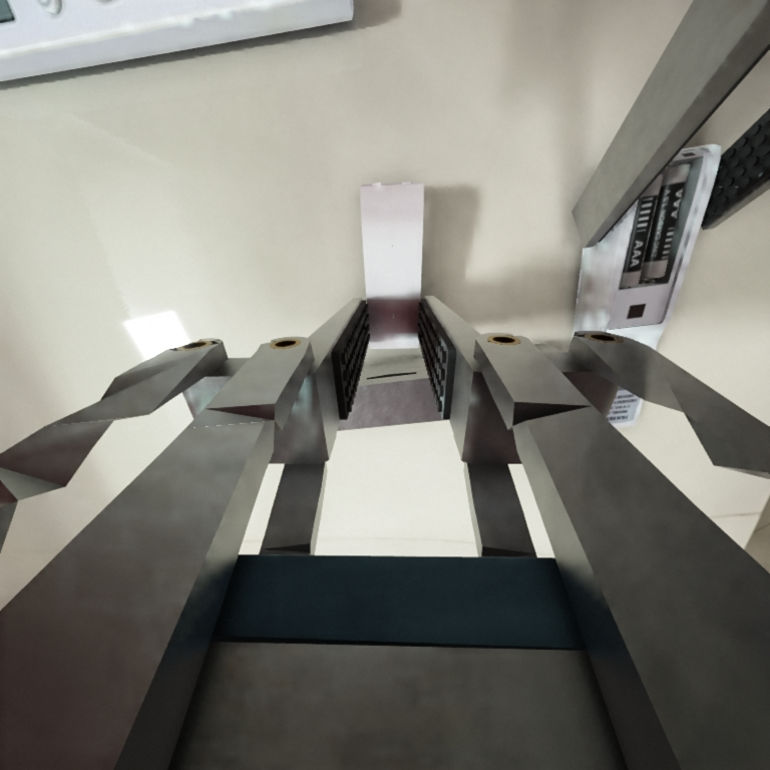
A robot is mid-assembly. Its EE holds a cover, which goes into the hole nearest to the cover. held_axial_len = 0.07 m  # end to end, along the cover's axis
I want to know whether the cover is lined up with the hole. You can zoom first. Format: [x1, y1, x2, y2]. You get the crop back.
[220, 90, 540, 410]
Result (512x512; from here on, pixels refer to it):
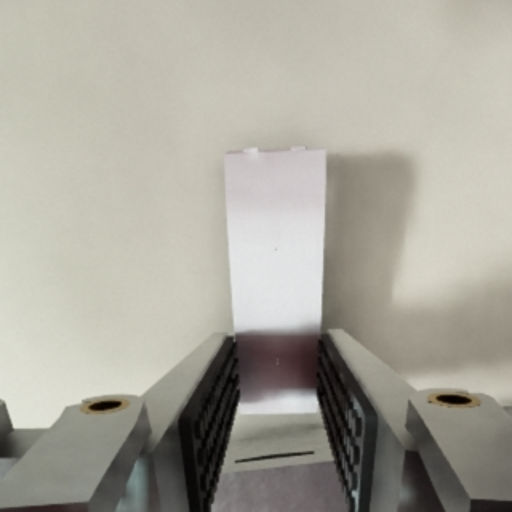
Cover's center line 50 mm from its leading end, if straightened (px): [256, 241]
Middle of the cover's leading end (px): [278, 412]
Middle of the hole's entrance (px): [274, 456]
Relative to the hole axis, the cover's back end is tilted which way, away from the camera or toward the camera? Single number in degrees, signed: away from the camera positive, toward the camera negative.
-8
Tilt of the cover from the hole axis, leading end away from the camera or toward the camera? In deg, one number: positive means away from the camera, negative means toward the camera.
8
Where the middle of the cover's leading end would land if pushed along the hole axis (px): [283, 449]
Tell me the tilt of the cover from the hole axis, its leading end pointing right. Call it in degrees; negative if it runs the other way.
-6
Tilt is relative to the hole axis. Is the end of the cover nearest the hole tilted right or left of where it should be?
left
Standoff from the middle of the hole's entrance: 12.7 mm
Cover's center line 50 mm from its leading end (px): [275, 238]
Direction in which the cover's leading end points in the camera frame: [0.03, 0.88, 0.48]
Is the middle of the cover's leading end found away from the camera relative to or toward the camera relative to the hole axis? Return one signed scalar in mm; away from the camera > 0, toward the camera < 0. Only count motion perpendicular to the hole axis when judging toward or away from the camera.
6.2
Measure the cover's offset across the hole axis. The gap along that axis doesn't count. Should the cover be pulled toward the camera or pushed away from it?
pulled
